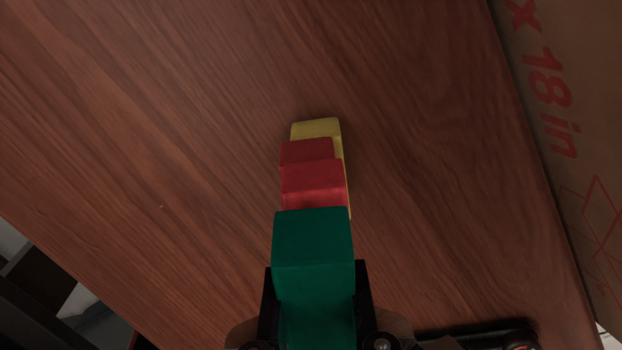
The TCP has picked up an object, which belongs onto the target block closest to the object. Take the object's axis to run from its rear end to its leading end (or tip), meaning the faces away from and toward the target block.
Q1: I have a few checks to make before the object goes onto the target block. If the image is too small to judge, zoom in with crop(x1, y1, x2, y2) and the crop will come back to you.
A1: crop(220, 130, 420, 330)
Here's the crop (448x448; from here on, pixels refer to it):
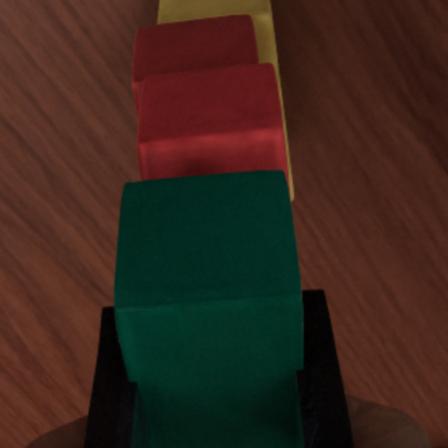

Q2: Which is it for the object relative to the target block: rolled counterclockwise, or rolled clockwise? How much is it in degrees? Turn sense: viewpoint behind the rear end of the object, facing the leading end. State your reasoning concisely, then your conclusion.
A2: Across its leading end, its midline runs from [143, 290] to [290, 279]
Matched to the target block, that would run from [143, 291] to [290, 278]
So it's rolled about 1° clockwise
Answer: 1° clockwise

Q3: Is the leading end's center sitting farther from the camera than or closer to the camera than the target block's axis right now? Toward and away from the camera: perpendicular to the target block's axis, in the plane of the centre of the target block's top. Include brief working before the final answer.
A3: Leading end at [216, 285], target block at [224, 258]
Gap along the axis ≈ 10.2 mm
Pushed straight on, it lands at [215, 251]
Its miss has a component of 7.7 px closer to the camera
Scale that way ≈ 3.81 px/mm
Offset = 7.7 / 3.81 = 2.0 mm
Answer: closer

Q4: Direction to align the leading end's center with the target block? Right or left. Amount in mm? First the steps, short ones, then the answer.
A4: Leading end at [216, 285], target block at [224, 258]
Gap along the axis ≈ 10.2 mm
Pushed straight on, it lands at [215, 251]
Its miss has a component of 8.8 px left
Scale that way ≈ 4.87 px/mm
Offset = 8.8 / 4.87 = 1.8 mm
Answer: 1.8 mm right

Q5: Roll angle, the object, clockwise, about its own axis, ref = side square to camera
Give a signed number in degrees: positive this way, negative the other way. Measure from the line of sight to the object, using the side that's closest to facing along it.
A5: -3

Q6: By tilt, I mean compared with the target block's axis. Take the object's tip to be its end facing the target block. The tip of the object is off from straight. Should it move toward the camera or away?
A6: away

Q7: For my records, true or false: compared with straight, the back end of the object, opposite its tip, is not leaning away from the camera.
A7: False

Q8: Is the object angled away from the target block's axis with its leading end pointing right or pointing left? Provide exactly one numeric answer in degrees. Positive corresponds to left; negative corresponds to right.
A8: 1
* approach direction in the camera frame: [-0.01, -0.50, 0.87]
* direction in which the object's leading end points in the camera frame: [-0.03, -0.62, 0.79]
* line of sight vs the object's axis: 50°
